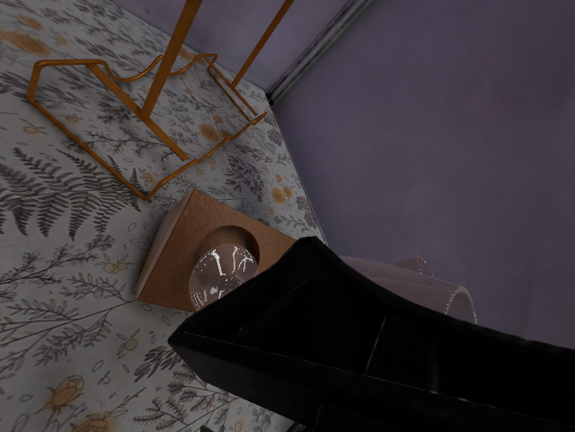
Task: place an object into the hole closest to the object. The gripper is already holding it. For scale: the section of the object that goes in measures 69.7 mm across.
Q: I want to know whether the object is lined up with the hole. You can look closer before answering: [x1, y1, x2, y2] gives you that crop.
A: [130, 200, 310, 380]
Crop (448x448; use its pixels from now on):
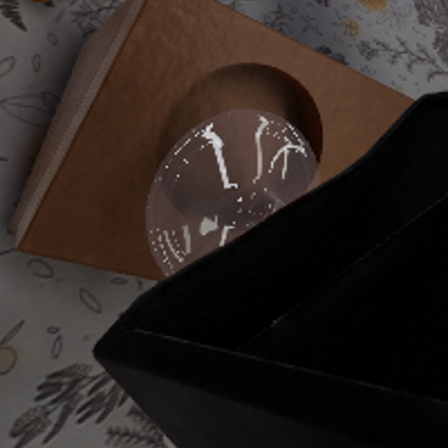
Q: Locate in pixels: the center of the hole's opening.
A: (246,147)
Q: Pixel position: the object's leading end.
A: (240,201)
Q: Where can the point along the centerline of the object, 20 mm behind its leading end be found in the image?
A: (266,211)
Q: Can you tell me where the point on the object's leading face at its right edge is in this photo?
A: (318,184)
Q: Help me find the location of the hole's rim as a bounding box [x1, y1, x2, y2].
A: [156, 63, 322, 231]
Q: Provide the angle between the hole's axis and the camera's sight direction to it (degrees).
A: 21.6°
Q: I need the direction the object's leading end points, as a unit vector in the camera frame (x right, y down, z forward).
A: [-0.65, 0.04, 0.76]
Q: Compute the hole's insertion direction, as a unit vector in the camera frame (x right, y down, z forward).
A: [-0.54, -0.03, 0.84]
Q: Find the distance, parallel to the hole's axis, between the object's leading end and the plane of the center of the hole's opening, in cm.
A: Unclear from this far: probably 1.90 to 4.50 cm. A closer look would help.
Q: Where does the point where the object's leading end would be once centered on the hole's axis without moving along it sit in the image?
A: (267,160)
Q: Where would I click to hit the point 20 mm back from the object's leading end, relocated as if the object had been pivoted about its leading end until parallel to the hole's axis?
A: (258,217)
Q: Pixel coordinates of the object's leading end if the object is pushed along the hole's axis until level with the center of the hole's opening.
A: (221,183)
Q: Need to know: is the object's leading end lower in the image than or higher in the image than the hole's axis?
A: Lower
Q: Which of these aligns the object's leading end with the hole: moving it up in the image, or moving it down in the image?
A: Up
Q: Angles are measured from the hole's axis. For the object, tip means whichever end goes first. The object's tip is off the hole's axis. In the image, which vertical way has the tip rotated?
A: Down
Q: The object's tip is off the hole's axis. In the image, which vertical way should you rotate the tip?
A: Up
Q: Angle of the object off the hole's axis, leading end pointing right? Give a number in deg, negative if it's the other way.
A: -8.4
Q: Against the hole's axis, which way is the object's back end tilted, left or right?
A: Right
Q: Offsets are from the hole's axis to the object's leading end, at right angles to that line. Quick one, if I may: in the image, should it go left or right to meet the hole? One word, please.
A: right
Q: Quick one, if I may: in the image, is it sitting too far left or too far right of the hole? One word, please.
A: left
